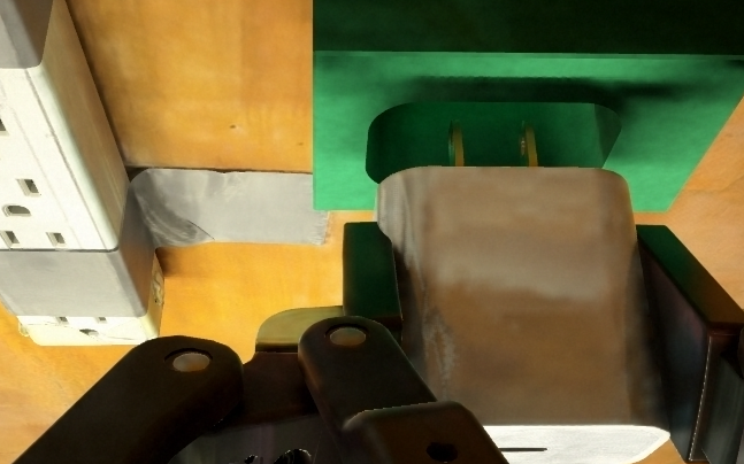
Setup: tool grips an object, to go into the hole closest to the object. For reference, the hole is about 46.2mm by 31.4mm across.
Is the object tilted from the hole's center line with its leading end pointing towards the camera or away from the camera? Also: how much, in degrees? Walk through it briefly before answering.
If it were straight, the object would be seen about 57° from end-on
It's seen about 58° from end-on
Its tail end leans 58 - 57 = 1° away from the camera, so its leading end points towards the camera
=> Towards, 1°
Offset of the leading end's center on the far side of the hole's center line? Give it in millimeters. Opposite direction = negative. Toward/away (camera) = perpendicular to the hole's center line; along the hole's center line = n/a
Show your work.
Leading end at [489, 124], hole at [489, 149]
Gap along the axis ≈ 1.0 mm
Pushed straight in, it lands at [488, 120]
Its miss has a component of 29.6 px towards the camera
Scale that way ≈ 2.91 px/mm
Offset = 29.6 / 2.91 = 10.2 mm
=> -10.2
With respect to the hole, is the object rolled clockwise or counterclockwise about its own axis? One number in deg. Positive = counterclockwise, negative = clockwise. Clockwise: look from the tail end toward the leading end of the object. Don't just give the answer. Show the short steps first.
Across its leading end, its midline runs from [449, 124] to [528, 125]
Matched to the hole, that would run from [449, 124] to [528, 125]
So it's rolled about 0°
=> 0
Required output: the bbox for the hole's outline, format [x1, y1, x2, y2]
[365, 101, 621, 191]
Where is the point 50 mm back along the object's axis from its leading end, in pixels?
[514, 399]
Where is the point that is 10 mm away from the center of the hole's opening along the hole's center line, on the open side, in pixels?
[493, 196]
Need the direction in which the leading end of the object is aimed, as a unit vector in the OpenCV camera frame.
[-0.01, -0.88, 0.48]
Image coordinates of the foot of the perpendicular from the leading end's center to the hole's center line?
[489, 154]
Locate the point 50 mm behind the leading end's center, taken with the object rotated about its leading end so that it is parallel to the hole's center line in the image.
[516, 397]
